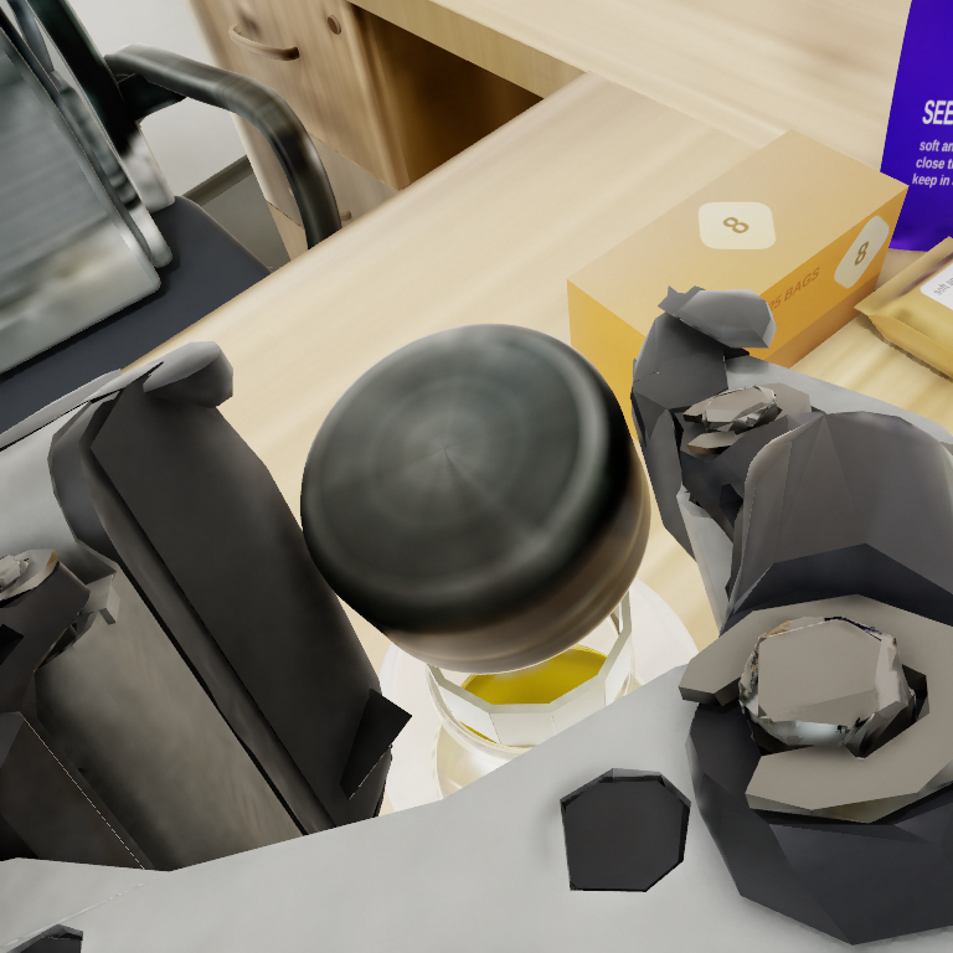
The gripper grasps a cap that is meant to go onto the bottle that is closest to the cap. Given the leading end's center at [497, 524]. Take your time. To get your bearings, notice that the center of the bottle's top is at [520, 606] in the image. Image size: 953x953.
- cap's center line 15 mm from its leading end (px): [458, 469]
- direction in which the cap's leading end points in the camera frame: [0.33, 0.49, 0.81]
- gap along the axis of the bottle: 26 mm
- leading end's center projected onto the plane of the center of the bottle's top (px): [516, 607]
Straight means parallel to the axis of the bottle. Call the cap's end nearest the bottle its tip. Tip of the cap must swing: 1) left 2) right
1
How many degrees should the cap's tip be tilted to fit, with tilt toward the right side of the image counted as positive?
-12°
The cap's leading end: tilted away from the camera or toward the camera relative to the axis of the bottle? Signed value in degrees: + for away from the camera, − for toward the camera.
+1
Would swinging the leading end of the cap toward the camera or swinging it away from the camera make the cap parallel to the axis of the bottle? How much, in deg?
toward, 1°
